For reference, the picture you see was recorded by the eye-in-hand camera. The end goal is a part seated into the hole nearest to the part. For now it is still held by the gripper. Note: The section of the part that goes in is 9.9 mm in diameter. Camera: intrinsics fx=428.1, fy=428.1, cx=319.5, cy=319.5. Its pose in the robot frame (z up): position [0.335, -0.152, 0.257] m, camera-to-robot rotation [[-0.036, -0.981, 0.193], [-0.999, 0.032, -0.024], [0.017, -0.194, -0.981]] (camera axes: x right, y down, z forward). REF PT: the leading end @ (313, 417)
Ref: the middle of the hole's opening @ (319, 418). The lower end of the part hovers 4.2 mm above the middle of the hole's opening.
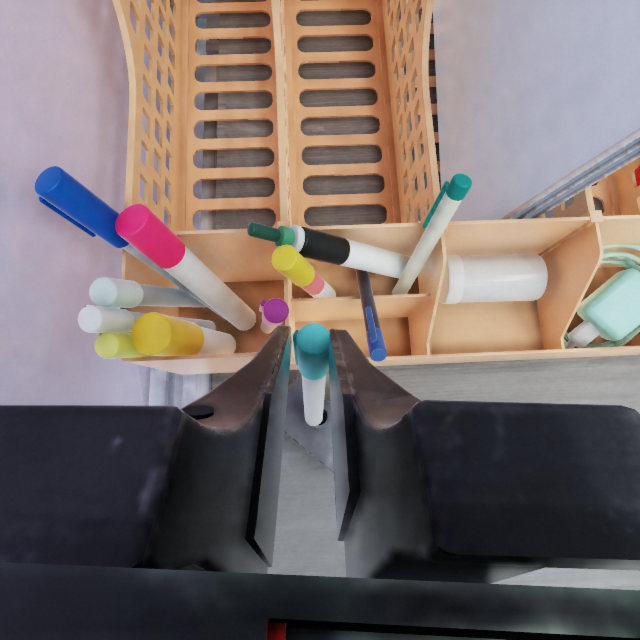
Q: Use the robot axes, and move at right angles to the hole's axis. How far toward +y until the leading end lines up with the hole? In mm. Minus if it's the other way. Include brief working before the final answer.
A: Move to the right ≈ 3.4 mm, along [-0.04, -1.00, 0.00]
Move toward the bottom of the picture ≈ 0.4 mm, along [-1.00, 0.04, 0.00]
y: 3.4 × -1.0 + 0.4 × 0.04 = -3.4 mm
=> -3.4
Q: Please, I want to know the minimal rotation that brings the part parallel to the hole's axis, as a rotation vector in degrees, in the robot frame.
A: [0, -16, 0]
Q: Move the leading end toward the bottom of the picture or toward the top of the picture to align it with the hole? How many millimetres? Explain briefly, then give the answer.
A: Leading end at (313, 417), hole at (319, 418)
Gap along the axis ≈ 4.2 mm
Pushed straight in, it lands at (313, 417)
Its miss has a component of 0.8 px toward the top of the picture
Scale that way ≈ 1.81 px/mm
Offset = 0.8 / 1.81 = 0.4 mm
=> 0.4 mm down
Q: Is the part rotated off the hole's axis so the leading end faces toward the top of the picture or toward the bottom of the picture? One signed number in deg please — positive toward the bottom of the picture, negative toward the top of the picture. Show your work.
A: Leading end at (313, 417)
50 mm back along its center line: (313, 390)
If it were straight, that would be at (314, 421)
The difference has a component of 30.9 px toward the top of the picture
At about 2.28 px/mm, that's 30.9 / 2.28 = 13.6 mm
Its back end leans asin(13.6 / 50) = 16° that way, so its leading end points toward the bottom of the picture
=> +16
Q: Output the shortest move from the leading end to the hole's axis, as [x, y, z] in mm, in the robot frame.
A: [-0.5, -3.4, 0.0]
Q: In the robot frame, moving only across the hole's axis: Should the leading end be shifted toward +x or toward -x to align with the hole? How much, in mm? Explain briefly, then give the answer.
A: Move to the right ≈ 3.4 mm, along [-0.04, -1.00, 0.00]
Move toward the bottom of the picture ≈ 0.4 mm, along [-1.00, 0.04, 0.00]
x: 3.4 × -0.04 + 0.4 × -1.0 = -0.5 mm
=> 0.5 mm -x
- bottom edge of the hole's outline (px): (319, 428)
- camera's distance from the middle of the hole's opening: 24.8 cm
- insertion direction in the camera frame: [-0.02, 0.19, 0.98]
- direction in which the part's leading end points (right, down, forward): [-0.01, 0.45, 0.89]
